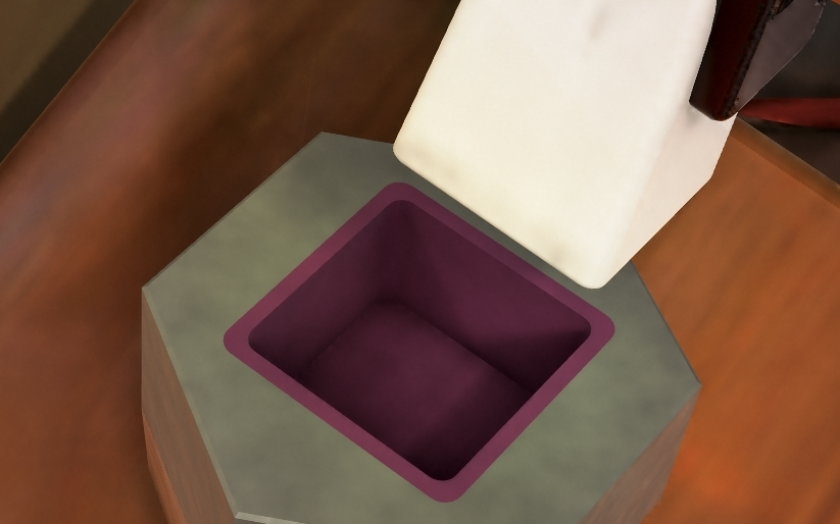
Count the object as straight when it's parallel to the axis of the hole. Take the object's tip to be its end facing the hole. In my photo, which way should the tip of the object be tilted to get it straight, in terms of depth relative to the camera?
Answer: Away from the camera
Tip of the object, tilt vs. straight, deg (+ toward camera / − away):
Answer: 7°
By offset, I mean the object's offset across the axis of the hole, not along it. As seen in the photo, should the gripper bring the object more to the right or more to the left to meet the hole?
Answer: It should bring it more to the left.
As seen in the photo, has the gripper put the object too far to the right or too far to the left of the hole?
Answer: It has put it too far to the right.
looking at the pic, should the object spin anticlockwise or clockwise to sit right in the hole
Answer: clockwise
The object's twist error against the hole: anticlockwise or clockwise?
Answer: The twist error is anticlockwise.
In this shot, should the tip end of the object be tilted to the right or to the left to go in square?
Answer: It should be tilted to the right.
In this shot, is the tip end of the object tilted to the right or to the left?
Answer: It's tilted to the left.
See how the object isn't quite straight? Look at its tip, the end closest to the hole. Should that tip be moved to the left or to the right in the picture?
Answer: Right
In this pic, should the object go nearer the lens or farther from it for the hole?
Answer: Nearer
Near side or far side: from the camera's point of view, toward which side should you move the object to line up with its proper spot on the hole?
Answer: Near side
